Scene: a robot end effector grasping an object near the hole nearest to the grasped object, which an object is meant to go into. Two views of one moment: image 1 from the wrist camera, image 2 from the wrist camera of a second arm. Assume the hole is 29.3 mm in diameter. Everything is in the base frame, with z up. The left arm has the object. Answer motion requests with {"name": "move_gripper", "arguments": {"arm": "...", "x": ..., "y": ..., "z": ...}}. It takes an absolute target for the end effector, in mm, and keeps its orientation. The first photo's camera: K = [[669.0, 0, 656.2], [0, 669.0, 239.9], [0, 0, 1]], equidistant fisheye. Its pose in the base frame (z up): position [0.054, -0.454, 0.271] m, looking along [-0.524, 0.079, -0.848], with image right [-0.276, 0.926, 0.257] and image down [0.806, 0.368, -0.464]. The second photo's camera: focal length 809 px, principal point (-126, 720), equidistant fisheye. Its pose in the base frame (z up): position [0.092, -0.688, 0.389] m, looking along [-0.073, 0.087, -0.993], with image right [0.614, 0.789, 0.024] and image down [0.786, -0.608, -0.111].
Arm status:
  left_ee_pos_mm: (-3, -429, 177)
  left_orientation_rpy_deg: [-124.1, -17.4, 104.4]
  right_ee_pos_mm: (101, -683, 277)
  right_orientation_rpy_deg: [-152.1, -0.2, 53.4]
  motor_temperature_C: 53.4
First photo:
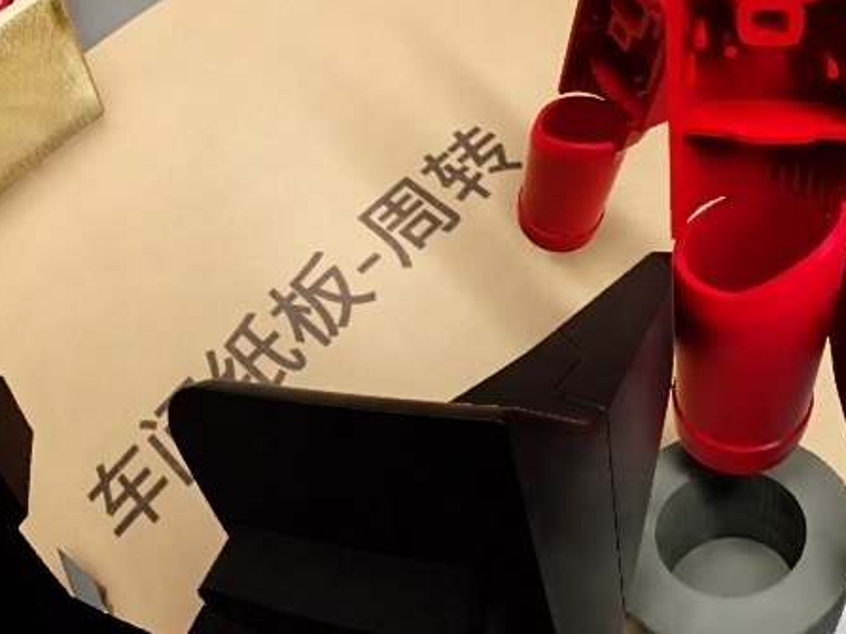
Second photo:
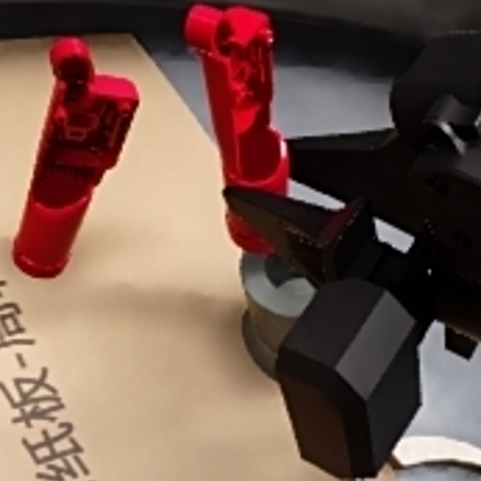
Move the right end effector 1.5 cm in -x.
{"name": "move_gripper", "arguments": {"arm": "right", "x": 86, "y": -683, "z": 277}}
